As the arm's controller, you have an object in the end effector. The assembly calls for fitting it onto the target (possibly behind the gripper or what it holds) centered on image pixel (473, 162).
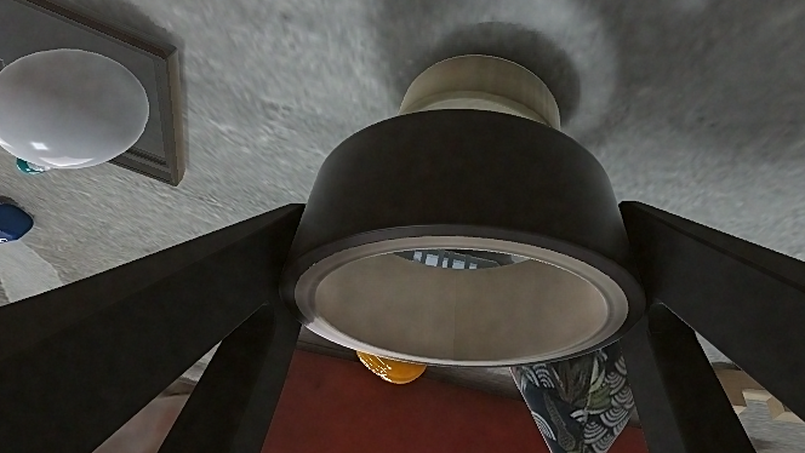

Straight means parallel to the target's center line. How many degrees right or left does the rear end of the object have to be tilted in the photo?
6° left.
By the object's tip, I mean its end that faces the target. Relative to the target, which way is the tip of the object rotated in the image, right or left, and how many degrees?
Left, 6 degrees
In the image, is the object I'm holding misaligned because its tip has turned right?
No
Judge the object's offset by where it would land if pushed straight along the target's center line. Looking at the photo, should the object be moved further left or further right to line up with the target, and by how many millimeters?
Further right, 0.6 mm
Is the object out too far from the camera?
Yes
